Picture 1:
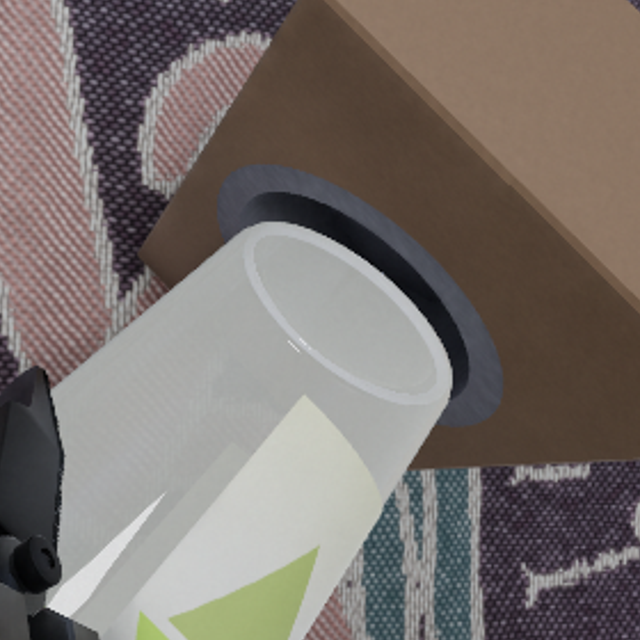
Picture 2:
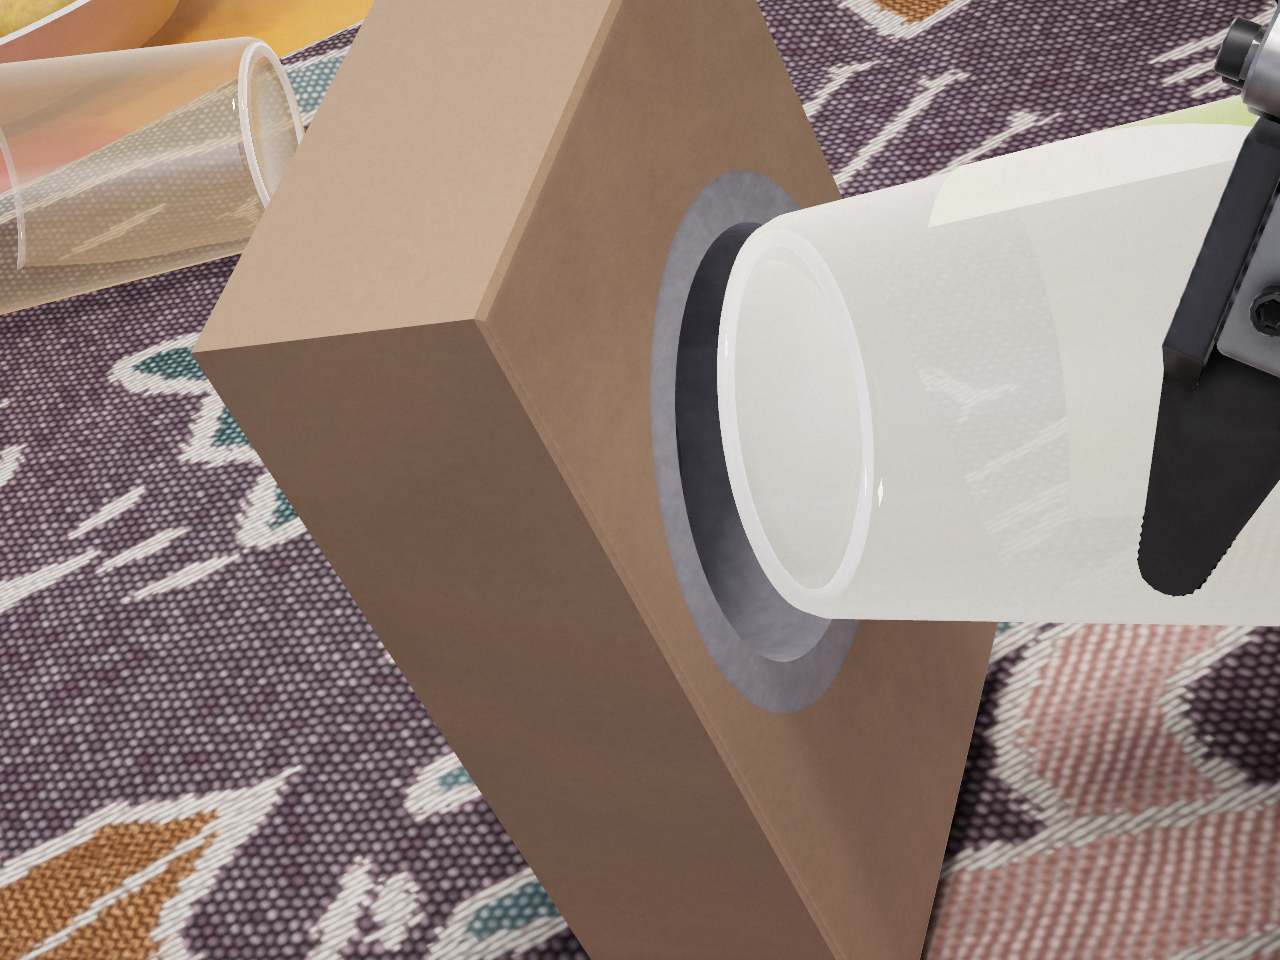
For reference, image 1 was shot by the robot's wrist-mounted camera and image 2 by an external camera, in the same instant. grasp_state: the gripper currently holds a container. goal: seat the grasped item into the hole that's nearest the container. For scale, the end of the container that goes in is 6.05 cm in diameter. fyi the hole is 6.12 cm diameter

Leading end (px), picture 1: (339, 307)
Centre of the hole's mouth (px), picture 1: (344, 301)
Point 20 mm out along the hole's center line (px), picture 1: (285, 363)
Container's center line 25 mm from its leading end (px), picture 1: (268, 392)
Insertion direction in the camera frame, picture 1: [0.70, -0.65, 0.31]
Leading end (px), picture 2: (786, 425)
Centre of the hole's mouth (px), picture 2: (772, 441)
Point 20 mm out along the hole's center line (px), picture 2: (906, 428)
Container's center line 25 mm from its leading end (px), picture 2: (959, 401)
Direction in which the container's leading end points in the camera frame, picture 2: [-0.90, 0.12, 0.41]
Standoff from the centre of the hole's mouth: 3.3 mm
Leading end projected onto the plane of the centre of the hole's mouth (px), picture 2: (764, 427)
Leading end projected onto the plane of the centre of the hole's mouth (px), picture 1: (349, 297)

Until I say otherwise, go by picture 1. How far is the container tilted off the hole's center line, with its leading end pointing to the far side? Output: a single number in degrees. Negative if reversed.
-1

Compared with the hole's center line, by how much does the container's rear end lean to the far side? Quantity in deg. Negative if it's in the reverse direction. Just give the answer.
1

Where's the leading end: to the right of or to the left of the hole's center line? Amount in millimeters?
Right, 0.3 mm

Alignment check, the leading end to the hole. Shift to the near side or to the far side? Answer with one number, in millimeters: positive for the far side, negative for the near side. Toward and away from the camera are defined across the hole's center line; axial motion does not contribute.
3.0

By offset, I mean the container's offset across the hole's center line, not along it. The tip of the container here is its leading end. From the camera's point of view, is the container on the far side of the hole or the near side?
The near side

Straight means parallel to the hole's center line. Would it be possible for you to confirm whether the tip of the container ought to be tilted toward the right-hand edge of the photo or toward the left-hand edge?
It ought to be tilted toward the right-hand edge.

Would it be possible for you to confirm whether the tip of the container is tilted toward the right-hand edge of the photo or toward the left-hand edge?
It is tilted toward the left-hand edge.

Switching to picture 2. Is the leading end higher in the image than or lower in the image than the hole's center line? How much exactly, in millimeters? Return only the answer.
Higher, 2.1 mm

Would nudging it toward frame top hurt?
Yes
